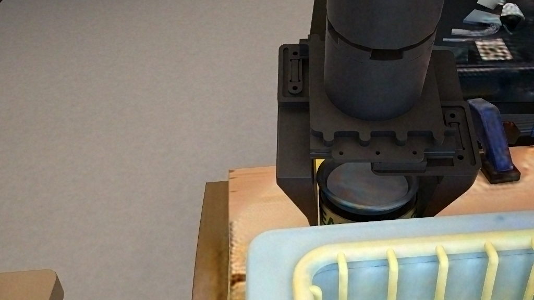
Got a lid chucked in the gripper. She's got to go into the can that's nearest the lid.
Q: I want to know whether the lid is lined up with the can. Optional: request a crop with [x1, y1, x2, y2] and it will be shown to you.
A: [250, 100, 430, 280]
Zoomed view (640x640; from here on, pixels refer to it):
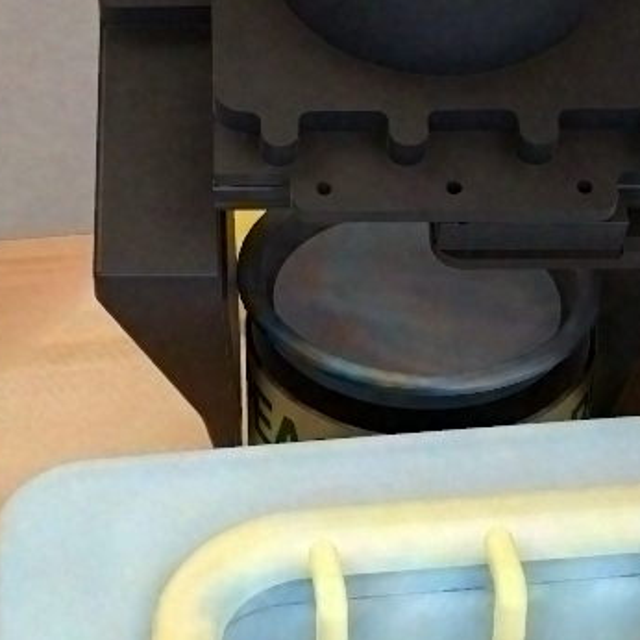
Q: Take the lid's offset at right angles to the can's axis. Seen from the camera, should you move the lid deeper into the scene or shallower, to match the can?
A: Shallower
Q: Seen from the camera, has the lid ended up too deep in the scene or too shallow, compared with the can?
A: Too deep
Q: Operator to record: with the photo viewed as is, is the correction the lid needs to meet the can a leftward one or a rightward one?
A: Rightward
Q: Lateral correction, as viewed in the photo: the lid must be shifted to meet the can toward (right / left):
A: Right
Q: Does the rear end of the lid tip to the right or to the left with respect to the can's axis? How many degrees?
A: right, 1°
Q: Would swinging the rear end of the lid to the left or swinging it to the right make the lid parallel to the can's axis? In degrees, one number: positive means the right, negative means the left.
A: -1
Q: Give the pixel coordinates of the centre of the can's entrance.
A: [418, 322]
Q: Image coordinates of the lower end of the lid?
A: [415, 305]
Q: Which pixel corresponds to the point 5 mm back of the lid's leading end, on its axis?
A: [416, 284]
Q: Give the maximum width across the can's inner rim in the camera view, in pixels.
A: 336 px
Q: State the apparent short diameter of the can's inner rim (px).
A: 211 px
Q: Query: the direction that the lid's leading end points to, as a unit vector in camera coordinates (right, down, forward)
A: [0.05, 0.81, 0.58]
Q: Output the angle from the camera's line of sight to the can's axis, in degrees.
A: 50°
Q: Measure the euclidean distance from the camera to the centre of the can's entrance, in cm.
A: 38.5 cm
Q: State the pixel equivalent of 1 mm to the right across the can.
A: 5.4
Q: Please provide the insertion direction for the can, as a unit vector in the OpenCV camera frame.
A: [0.07, 0.81, 0.58]
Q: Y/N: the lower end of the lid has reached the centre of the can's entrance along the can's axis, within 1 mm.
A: yes
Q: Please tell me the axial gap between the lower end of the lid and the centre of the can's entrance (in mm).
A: 0.7 mm
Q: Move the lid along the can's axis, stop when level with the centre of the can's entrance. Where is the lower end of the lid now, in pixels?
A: [415, 308]
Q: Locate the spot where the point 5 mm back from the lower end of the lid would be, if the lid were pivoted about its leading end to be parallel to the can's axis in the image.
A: [416, 284]
